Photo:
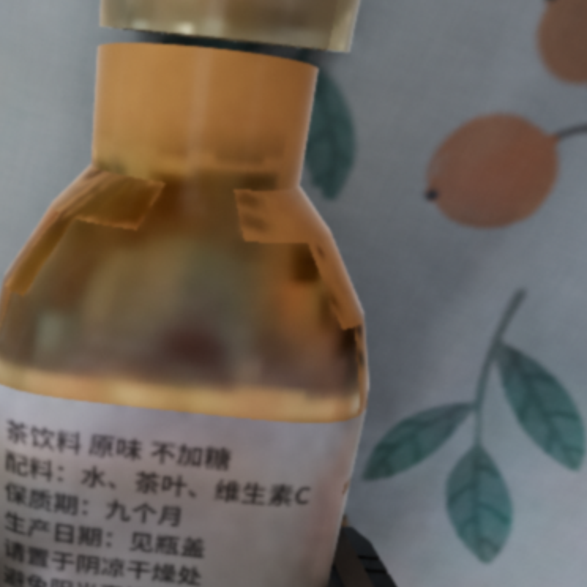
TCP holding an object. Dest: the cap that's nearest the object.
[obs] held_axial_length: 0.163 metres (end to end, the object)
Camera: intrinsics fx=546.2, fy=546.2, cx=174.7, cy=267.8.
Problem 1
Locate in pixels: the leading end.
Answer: (207, 60)
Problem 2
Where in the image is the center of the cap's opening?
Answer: (223, 39)
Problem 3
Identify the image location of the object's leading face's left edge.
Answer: (99, 49)
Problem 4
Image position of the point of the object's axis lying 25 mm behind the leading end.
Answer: (190, 213)
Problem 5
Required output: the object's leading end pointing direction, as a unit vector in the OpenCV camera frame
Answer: [0.10, -0.96, -0.28]
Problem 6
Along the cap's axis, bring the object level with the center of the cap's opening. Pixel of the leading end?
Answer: (209, 37)
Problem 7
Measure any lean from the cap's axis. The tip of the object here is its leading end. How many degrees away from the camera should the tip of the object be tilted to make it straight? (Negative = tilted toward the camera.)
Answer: -6°
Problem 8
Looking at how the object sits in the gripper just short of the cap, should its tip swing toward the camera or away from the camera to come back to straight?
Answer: Its tip should swing 6° toward the camera.
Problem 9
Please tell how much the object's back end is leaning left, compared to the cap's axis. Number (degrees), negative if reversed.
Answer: 0
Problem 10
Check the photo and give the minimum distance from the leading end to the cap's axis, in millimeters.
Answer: 3
